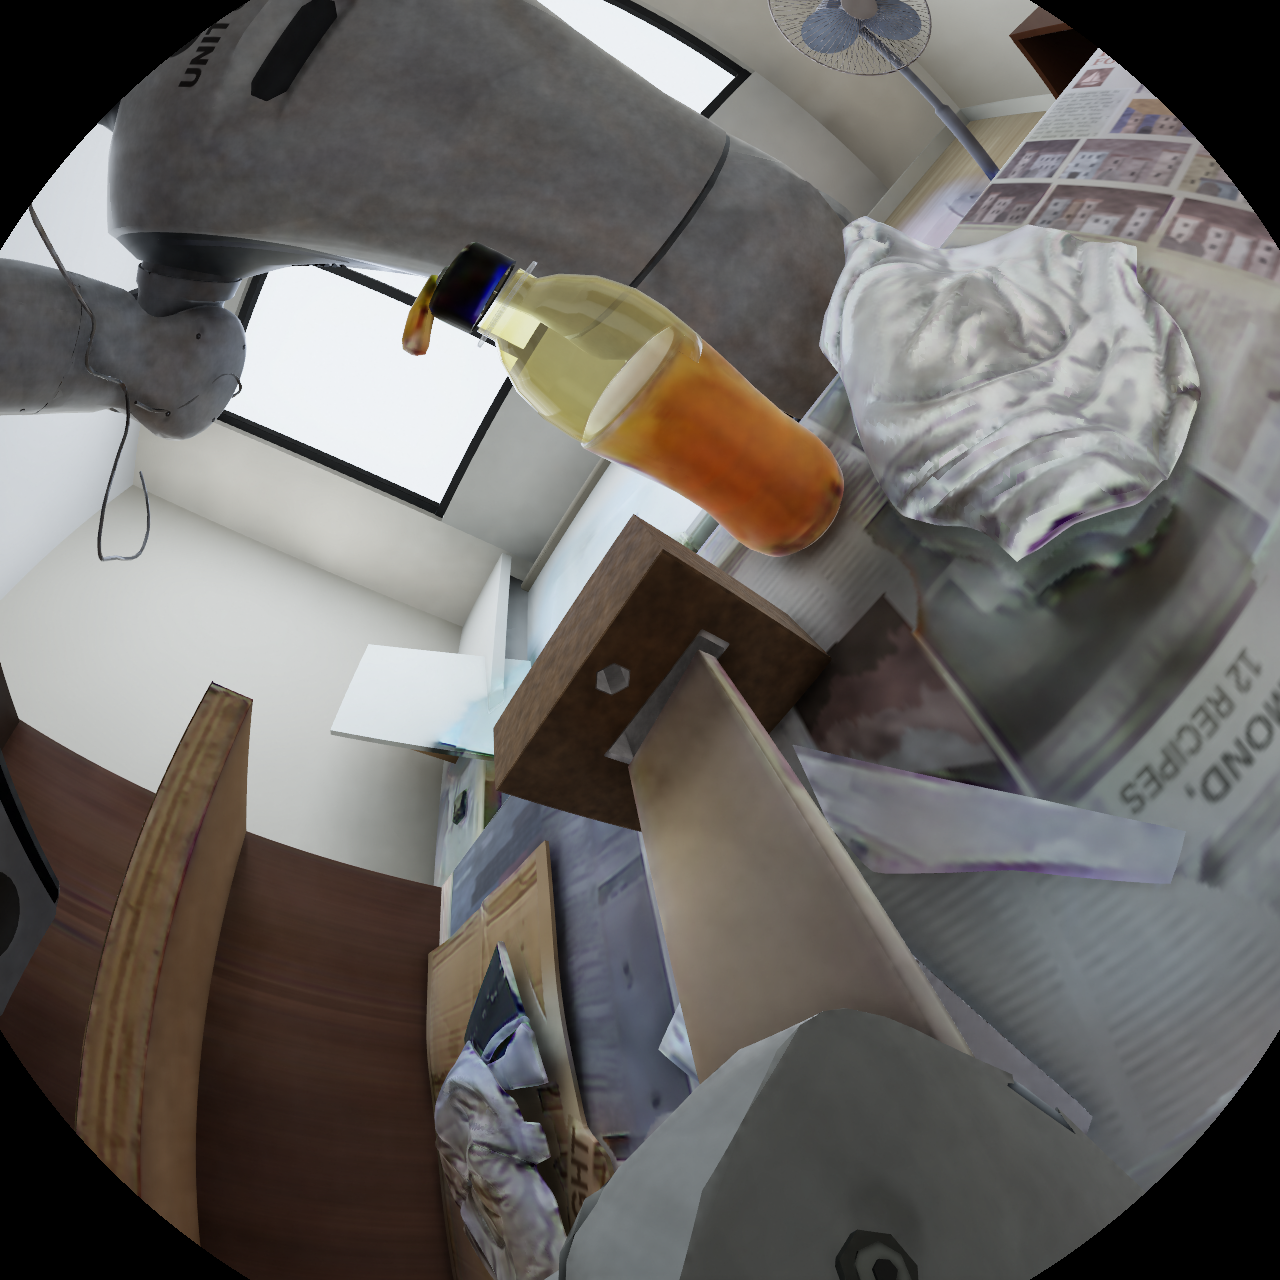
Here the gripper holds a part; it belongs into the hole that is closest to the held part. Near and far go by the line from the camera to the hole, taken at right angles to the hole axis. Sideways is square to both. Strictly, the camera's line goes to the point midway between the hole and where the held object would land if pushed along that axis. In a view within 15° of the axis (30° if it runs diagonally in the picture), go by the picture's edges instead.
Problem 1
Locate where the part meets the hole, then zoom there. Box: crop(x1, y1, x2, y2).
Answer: crop(460, 500, 1070, 1110)
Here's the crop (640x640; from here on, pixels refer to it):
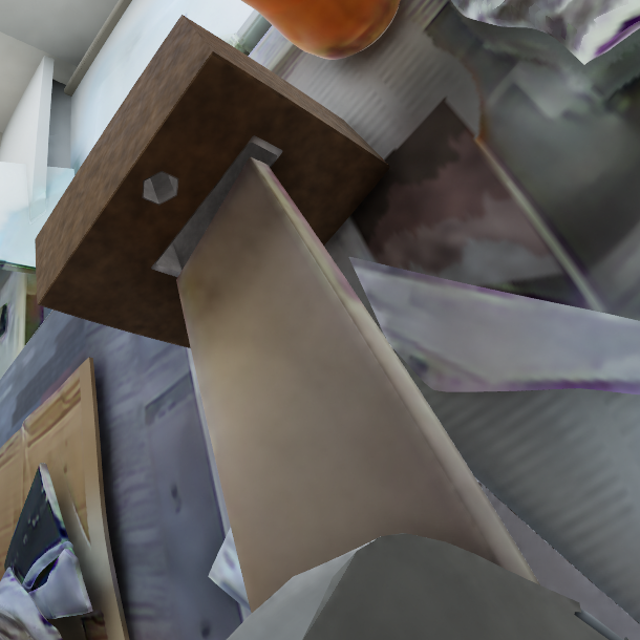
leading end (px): [220, 223]
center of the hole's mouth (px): [214, 212]
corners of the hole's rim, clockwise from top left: [250, 140], [278, 155], [182, 274], [155, 264]
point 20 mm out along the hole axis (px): [235, 256]
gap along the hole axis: 2.9 mm
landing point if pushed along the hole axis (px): [217, 217]
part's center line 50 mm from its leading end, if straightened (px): [282, 352]
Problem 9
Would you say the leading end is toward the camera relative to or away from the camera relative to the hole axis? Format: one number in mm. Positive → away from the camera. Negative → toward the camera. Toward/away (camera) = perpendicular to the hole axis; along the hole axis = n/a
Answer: 2.2
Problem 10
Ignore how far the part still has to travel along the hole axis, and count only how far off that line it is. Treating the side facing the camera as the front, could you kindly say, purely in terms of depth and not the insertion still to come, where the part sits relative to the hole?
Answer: Behind it
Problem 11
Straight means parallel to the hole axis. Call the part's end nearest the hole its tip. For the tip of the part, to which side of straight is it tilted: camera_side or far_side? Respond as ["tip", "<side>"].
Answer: ["tip", "far_side"]
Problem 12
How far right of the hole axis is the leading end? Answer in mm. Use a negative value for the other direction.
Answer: 0.1
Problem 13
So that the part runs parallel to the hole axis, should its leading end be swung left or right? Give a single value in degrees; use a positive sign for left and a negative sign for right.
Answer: 2
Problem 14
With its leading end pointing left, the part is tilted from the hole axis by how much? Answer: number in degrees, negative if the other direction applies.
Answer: -2
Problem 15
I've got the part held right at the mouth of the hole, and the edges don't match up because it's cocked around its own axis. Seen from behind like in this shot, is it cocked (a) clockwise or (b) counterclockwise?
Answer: b
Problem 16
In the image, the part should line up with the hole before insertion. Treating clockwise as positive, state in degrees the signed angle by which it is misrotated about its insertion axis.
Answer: -5°
